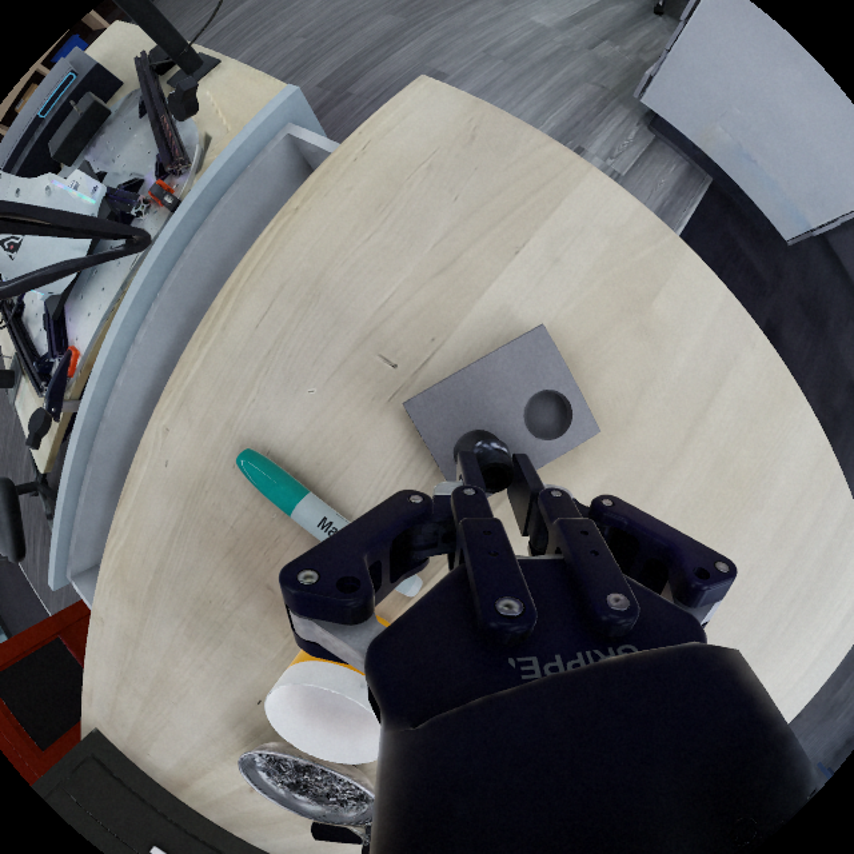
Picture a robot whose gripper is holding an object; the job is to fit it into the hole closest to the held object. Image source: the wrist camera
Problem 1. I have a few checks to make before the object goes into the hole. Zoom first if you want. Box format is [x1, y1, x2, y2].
[400, 380, 540, 520]
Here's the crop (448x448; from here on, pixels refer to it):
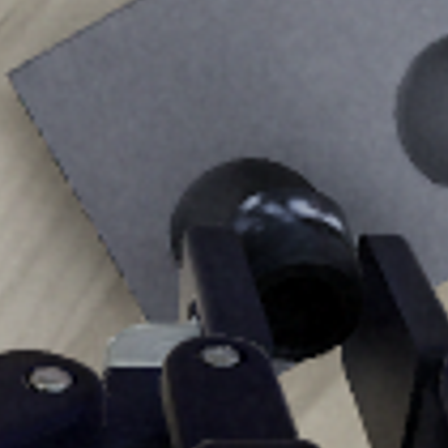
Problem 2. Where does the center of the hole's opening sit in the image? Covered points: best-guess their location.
(249, 239)
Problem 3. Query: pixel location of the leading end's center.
(285, 242)
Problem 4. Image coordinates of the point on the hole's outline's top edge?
(250, 157)
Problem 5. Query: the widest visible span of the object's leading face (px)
133 px
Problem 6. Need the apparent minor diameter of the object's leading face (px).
104 px
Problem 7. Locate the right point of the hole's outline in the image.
(331, 240)
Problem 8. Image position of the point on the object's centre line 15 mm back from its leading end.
(296, 305)
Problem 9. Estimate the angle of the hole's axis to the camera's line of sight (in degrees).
9 deg
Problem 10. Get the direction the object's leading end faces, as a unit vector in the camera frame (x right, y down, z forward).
[0.03, -0.53, 0.85]
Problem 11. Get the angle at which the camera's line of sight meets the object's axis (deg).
37 deg
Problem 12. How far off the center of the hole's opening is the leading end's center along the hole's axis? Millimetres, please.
Unclear from nearly end-on: roughly 0 to 13 mm. A side view would help.
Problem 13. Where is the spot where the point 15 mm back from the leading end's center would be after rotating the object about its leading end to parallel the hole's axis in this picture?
(293, 259)
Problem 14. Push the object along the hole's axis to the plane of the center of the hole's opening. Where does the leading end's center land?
(281, 234)
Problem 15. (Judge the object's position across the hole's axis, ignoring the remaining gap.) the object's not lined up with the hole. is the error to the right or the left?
to the right
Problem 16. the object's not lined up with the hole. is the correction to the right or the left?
to the left
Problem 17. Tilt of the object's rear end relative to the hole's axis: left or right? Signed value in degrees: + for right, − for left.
3
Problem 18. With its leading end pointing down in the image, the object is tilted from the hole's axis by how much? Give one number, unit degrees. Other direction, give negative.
-27
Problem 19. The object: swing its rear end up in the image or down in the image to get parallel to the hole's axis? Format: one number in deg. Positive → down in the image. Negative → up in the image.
-27
